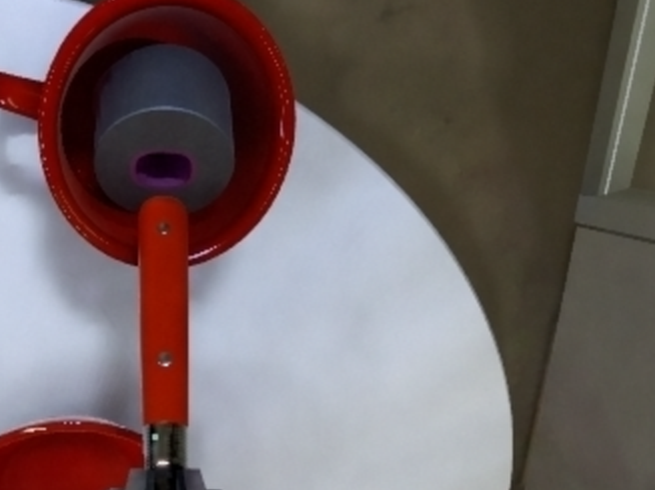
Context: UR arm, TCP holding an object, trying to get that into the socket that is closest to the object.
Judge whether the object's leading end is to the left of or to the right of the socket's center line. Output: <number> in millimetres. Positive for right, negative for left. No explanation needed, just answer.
-0.3
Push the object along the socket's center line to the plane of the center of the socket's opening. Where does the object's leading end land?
(162,176)
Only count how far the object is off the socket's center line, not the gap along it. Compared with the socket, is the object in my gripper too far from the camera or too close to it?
It's too far from the camera.
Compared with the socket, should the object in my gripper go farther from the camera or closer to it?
It should go closer to the camera.
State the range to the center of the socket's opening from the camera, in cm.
19.8 cm
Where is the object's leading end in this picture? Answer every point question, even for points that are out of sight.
(162,200)
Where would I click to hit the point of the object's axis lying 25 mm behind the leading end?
(163,255)
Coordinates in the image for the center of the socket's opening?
(163,170)
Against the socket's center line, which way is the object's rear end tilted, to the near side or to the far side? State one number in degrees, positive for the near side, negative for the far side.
0
